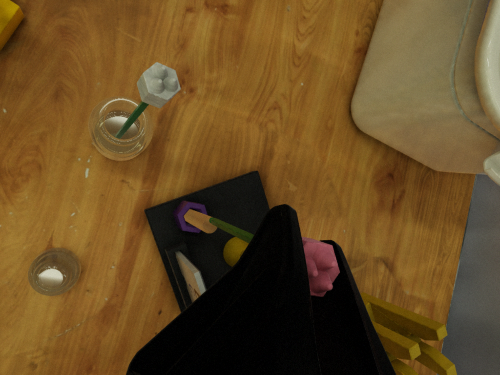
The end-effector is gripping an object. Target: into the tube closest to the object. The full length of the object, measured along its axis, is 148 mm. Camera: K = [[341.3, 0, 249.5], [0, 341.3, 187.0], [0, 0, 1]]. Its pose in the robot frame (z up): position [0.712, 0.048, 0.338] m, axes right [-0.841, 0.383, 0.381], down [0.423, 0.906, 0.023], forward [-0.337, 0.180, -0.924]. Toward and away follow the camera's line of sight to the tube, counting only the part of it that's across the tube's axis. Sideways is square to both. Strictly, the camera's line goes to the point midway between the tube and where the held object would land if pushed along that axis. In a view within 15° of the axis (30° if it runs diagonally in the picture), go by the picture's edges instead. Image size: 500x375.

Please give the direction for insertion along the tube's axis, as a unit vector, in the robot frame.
[0.00, 0.00, -1.00]
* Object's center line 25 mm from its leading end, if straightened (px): (221, 224)
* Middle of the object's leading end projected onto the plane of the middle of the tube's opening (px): (210, 219)
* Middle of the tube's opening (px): (209, 225)
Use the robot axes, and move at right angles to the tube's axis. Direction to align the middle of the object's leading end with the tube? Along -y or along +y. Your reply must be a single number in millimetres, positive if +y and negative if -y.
4
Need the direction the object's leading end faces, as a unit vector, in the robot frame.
[-0.02, -0.01, -1.00]
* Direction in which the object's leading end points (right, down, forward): [-0.37, -0.04, 0.93]
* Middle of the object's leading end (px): (211, 220)
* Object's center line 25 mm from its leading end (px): (221, 224)
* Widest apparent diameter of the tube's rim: 14 px
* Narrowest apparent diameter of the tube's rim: 13 px
